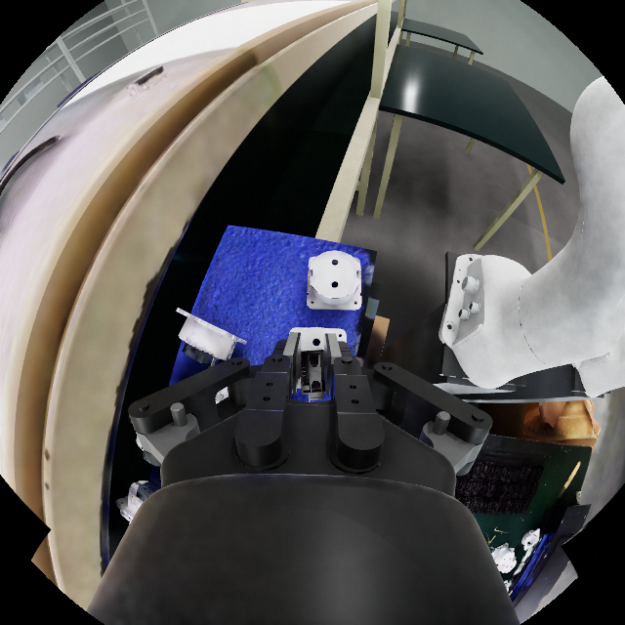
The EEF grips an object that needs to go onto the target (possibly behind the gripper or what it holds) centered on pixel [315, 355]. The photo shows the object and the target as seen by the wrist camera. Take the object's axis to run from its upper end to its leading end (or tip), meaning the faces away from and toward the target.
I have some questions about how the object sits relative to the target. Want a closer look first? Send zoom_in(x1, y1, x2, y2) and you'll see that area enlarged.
zoom_in(230, 300, 370, 440)
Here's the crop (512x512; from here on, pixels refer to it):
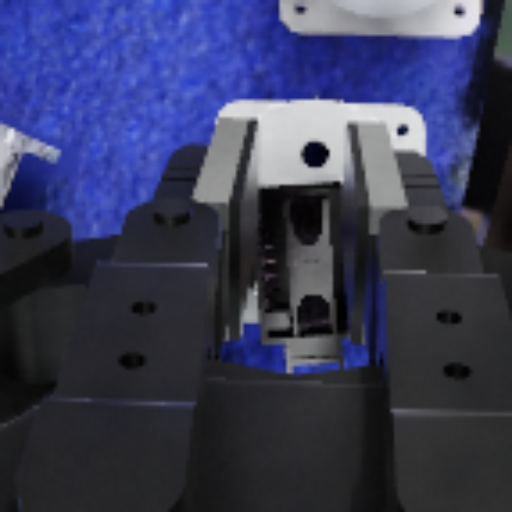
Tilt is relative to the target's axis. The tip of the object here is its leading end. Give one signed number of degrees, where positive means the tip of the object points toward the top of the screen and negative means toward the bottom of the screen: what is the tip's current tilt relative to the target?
19
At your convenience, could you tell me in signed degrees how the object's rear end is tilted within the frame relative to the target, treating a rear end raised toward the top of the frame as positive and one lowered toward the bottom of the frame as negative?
-19°
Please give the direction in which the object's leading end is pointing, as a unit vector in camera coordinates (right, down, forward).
[0.01, -0.03, 1.00]
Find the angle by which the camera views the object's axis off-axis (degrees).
15
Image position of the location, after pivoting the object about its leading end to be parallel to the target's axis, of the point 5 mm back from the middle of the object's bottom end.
(304, 264)
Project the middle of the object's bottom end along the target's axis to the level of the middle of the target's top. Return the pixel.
(307, 267)
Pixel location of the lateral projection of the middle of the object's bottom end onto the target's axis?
(311, 198)
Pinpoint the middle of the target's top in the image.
(313, 202)
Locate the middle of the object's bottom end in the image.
(305, 265)
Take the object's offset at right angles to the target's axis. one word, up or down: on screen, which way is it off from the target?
down
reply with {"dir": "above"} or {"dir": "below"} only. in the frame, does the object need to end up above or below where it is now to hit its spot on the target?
{"dir": "above"}
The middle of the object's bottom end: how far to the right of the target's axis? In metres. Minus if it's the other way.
-0.0011
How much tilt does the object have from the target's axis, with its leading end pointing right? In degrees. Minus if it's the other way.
-2
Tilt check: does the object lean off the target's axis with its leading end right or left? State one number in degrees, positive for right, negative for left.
-2
